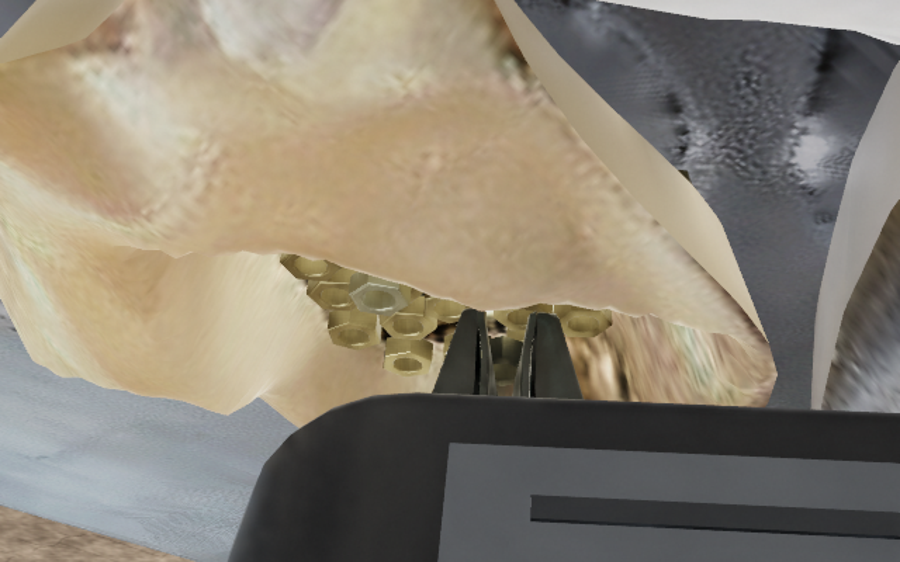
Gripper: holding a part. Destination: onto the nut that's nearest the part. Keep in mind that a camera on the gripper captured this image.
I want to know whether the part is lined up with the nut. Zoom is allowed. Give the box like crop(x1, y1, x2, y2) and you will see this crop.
crop(320, 150, 620, 450)
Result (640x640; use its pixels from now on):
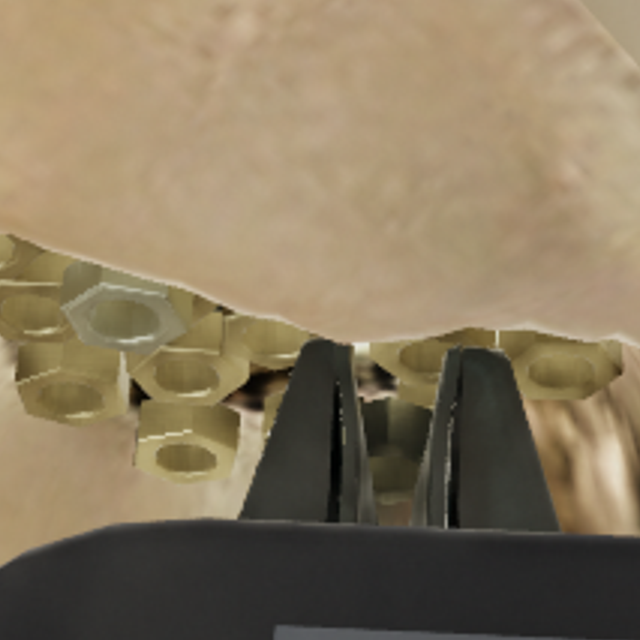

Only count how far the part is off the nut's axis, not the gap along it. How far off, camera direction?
3.1 mm too close to the camera.

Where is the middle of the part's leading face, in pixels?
(388, 427)

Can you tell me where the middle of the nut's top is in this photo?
(276, 340)

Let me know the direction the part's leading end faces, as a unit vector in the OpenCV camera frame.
[0.05, -0.83, 0.55]

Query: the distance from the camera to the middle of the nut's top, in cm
16.1 cm

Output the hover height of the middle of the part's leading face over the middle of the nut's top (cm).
0.86

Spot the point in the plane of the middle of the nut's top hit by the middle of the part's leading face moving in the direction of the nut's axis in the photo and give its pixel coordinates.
(391, 321)

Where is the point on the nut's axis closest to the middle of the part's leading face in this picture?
(270, 444)

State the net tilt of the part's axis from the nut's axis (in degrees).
0
